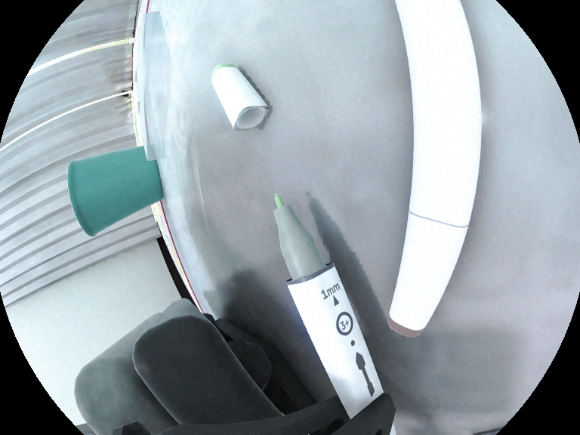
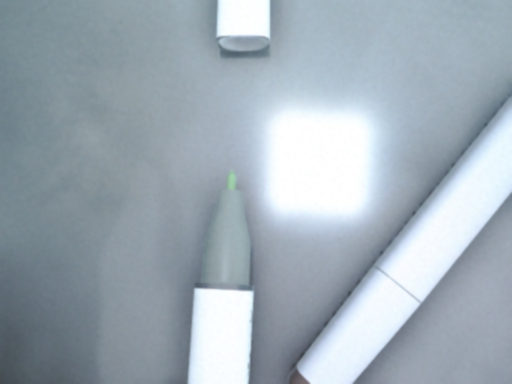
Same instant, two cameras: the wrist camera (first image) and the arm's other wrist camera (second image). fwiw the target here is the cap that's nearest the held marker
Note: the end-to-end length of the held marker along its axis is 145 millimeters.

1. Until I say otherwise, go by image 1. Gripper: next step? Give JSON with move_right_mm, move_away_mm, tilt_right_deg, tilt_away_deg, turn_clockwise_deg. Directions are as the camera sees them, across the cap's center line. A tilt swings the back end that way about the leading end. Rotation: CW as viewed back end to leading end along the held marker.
{"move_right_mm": 6.3, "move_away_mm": 2.6, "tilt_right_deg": 6, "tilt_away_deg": 3, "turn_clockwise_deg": 0}
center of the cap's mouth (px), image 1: [251, 118]
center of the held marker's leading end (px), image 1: [275, 193]
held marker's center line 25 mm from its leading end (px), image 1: [303, 259]
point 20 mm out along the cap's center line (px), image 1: [273, 154]
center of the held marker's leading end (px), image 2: [232, 168]
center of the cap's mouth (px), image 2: [243, 44]
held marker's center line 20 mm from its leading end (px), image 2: [227, 246]
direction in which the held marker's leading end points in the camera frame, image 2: [0.05, -0.98, 0.17]
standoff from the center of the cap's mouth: 34.7 mm
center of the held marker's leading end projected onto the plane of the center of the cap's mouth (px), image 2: [234, 36]
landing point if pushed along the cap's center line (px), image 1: [236, 123]
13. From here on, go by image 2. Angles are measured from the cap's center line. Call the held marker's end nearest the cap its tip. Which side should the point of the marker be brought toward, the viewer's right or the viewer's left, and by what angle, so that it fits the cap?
The viewer's left, 2°
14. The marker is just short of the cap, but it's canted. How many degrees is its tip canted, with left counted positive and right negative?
-2°
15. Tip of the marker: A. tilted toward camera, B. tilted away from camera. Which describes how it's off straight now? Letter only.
B
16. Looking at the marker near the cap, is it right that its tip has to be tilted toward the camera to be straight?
Yes
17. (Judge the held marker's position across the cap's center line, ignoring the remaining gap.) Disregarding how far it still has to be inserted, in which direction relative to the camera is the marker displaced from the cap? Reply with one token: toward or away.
toward
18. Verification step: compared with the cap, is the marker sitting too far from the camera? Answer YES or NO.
NO
